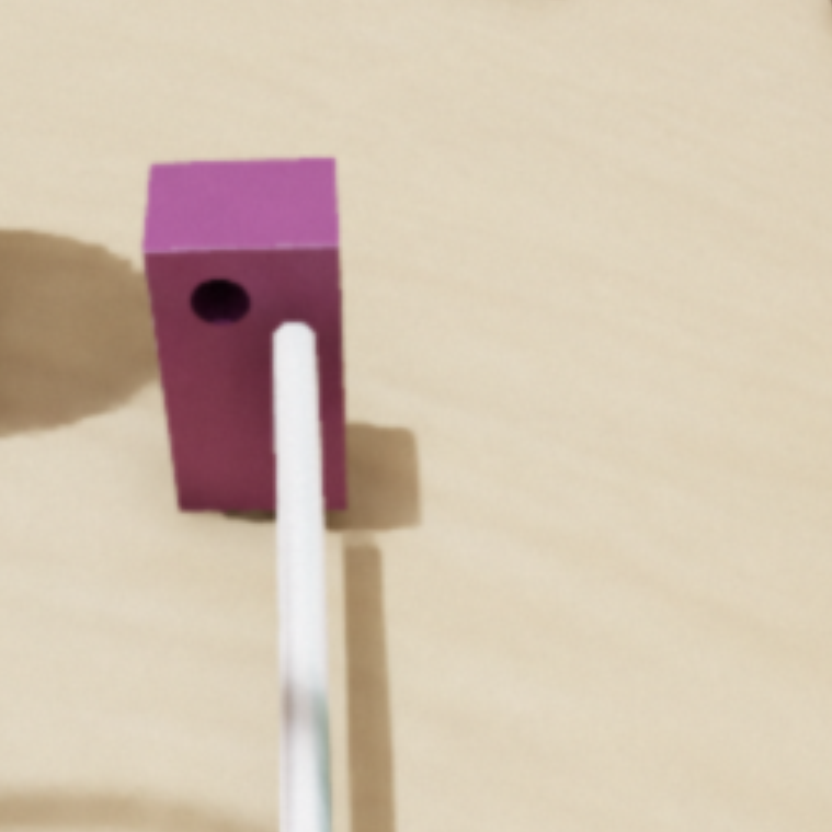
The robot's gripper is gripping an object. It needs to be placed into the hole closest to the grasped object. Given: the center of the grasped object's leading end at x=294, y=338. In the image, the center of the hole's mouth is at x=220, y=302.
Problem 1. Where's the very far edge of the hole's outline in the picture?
x=220, y=324
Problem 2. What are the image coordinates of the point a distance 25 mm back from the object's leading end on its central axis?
x=298, y=457
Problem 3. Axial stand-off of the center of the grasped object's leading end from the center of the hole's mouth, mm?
3.9 mm
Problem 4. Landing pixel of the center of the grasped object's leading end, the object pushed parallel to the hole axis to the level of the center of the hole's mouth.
x=294, y=321
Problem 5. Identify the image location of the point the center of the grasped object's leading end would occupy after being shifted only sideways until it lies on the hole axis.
x=219, y=319
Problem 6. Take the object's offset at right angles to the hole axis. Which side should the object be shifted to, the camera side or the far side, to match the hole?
The camera side, 3.1 mm.
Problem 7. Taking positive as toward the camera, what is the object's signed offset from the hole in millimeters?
-3.1 mm
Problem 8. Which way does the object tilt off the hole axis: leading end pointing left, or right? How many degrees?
1.3° left
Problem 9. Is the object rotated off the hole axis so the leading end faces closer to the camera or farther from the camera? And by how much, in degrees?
0.2° farther
